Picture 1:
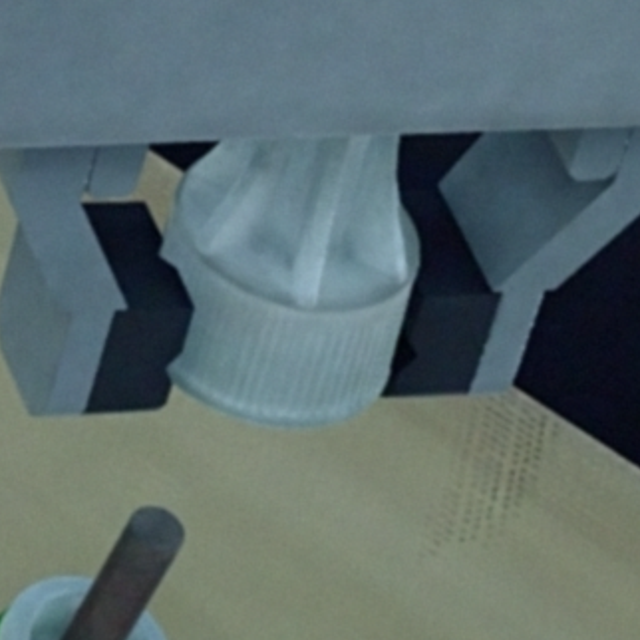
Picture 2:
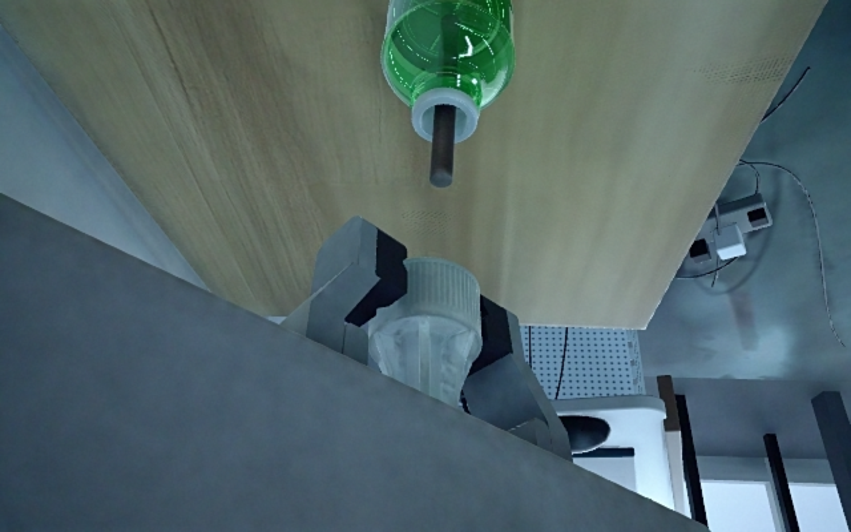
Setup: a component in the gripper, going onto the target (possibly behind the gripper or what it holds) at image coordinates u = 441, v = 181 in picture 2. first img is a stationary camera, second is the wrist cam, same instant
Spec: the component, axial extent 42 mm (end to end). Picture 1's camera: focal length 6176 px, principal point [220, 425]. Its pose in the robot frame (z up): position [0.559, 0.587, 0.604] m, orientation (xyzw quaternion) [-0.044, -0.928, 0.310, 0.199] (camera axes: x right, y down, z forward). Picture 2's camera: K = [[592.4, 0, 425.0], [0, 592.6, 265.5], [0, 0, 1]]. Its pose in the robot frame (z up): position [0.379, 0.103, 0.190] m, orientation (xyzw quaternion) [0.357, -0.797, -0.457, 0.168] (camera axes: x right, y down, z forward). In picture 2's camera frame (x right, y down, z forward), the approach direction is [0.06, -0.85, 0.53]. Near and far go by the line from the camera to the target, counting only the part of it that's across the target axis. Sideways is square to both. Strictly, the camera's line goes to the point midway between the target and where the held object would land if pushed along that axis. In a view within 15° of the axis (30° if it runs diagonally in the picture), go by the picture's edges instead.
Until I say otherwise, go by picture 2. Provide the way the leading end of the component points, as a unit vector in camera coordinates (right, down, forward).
[-0.01, -0.74, 0.67]

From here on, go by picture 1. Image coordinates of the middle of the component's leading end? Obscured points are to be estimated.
[261, 342]

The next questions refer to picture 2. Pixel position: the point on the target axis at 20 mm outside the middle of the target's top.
[437, 237]

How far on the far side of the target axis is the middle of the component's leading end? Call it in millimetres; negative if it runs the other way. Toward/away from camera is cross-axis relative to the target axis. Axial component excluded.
0.1

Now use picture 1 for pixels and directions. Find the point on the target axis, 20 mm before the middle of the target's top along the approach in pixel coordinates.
[218, 424]

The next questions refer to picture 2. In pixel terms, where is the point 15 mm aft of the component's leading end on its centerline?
[424, 340]

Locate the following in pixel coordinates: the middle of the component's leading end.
[424, 292]

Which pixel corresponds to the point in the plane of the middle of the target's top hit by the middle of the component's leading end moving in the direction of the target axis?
[432, 180]

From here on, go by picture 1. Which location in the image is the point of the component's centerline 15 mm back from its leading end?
[293, 240]

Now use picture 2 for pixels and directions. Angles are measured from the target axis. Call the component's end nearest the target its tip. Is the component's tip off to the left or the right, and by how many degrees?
The left, 4°

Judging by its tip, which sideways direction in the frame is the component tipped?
Left

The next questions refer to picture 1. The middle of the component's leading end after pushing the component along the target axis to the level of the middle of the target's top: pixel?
[147, 541]

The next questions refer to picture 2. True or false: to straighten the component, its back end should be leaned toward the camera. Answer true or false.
false

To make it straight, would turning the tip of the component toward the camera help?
Yes

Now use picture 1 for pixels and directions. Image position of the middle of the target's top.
[158, 527]

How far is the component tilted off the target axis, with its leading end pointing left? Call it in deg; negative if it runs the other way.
-10

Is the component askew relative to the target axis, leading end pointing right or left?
Right
